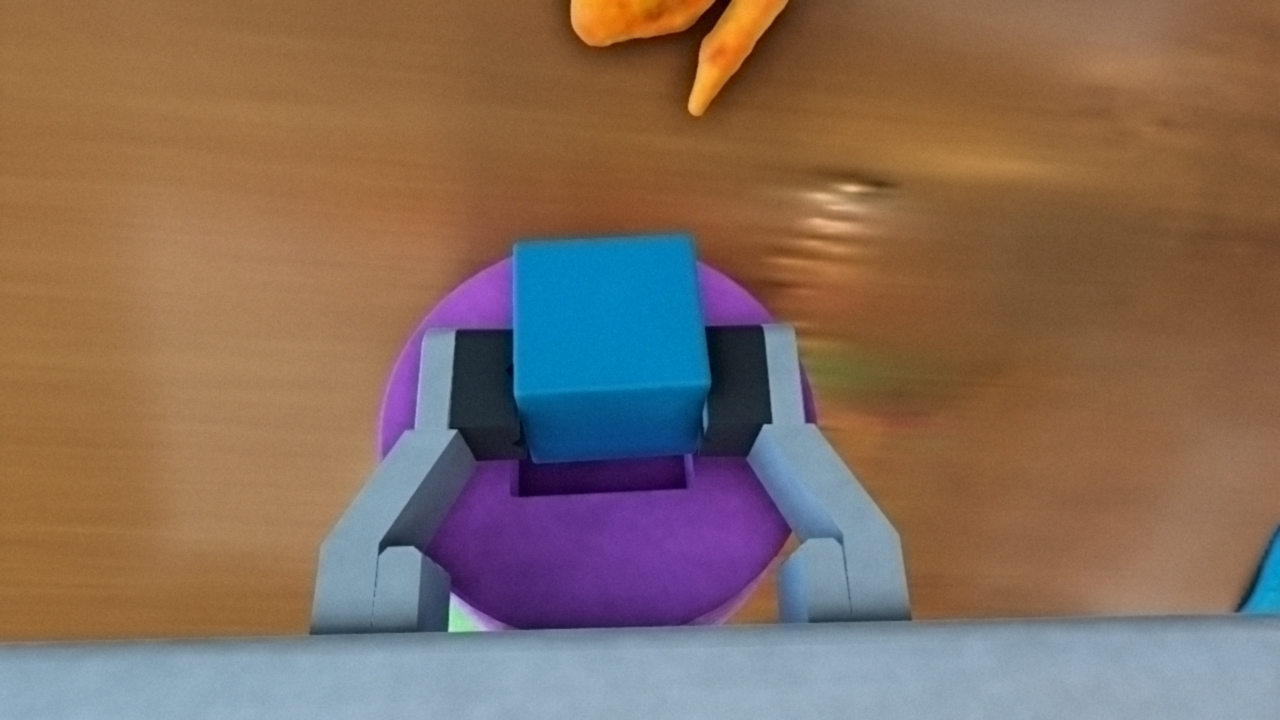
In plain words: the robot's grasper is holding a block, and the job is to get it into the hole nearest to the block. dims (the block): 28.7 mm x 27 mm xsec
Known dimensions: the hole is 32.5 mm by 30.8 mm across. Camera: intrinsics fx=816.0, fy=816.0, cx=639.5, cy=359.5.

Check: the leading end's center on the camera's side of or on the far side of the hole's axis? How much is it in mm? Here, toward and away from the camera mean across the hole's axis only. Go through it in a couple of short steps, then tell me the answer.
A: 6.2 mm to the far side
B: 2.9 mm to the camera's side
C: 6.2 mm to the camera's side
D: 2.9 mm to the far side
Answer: Leading end at (610, 390), hole at (599, 413)
Gap along the axis ≈ 3.3 mm
Pushed straight in, it lands at (610, 398)
Its miss has a component of 14.2 px away from the camera
Scale that way ≈ 4.88 px/mm
Offset = 14.2 / 4.88 = 2.9 mm
So: D
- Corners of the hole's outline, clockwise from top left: (512, 344), (680, 337), (695, 488), (509, 497)
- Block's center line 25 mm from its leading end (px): (608, 321)
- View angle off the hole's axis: 25°
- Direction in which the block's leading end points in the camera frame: [-0.02, 0.46, 0.89]
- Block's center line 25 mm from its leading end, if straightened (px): (609, 318)
